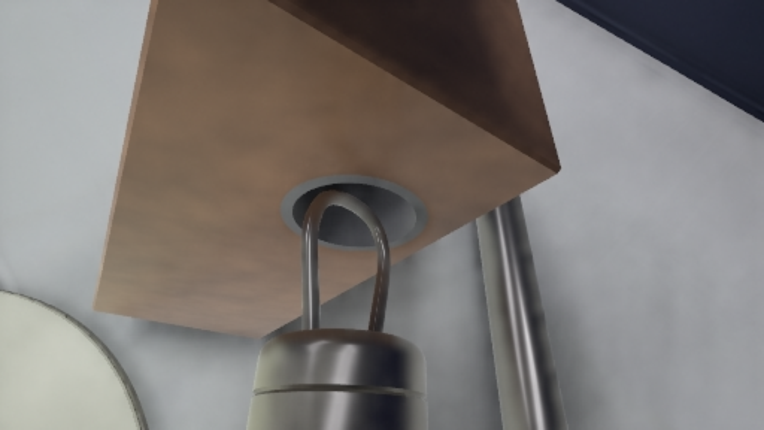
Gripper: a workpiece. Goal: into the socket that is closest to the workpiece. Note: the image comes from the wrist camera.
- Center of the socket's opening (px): [354, 219]
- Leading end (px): [353, 198]
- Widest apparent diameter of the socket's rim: 123 px
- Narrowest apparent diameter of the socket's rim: 64 px
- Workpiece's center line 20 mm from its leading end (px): [341, 385]
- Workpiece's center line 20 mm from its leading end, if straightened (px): [339, 384]
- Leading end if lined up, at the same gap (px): [353, 232]
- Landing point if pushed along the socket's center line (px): [354, 183]

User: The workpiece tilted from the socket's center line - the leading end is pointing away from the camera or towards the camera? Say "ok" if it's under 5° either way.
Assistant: ok

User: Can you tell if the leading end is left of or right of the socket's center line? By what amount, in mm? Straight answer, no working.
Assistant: 0 mm

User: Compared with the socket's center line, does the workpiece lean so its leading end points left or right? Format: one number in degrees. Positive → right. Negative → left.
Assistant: -1

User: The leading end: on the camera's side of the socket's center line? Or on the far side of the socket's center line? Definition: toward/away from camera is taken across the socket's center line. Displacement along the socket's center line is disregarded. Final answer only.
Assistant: Camera's side

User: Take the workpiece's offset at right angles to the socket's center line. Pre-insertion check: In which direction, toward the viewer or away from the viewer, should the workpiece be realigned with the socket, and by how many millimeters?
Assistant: Away from the viewer, 8 mm
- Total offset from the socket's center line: 8 mm
